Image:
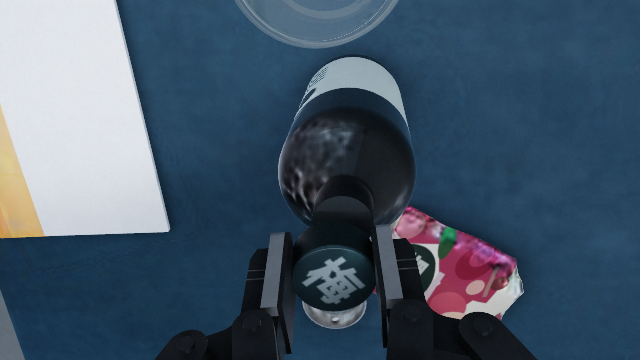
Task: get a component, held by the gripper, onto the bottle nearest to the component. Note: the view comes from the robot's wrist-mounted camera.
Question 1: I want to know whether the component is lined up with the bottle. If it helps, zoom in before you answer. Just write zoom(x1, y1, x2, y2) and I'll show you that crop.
zoom(260, 130, 420, 290)
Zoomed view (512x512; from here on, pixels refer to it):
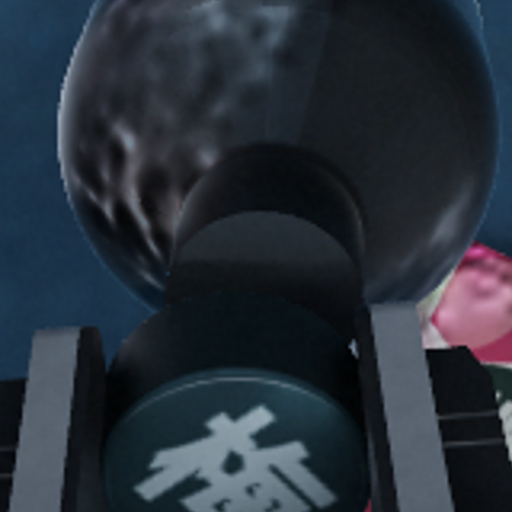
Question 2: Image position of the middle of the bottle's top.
[263, 301]
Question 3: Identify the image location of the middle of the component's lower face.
[234, 396]
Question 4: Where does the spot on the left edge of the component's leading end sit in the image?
[104, 389]
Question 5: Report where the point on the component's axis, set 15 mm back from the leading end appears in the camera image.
[236, 484]
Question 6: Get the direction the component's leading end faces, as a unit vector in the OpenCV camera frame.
[0.01, -0.50, 0.86]
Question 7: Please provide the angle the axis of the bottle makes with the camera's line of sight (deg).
28 degrees
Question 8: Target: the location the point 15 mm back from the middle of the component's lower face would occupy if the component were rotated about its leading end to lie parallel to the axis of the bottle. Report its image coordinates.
[226, 470]
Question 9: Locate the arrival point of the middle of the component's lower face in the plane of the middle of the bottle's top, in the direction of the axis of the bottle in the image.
[240, 340]
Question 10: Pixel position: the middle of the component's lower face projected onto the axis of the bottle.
[258, 356]
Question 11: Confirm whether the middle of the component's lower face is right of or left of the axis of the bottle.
left
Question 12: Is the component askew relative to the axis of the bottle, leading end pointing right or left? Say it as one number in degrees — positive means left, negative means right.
5
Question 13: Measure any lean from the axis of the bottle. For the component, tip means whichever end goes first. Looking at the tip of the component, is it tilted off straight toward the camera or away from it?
Toward
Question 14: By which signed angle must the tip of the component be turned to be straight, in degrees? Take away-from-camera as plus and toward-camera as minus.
+6°
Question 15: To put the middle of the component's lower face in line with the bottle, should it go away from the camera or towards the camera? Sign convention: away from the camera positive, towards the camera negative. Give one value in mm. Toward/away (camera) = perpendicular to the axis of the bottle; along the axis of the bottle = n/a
-5.7
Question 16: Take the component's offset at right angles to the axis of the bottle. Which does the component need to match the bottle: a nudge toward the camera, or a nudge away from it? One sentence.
It needs a nudge toward the camera.
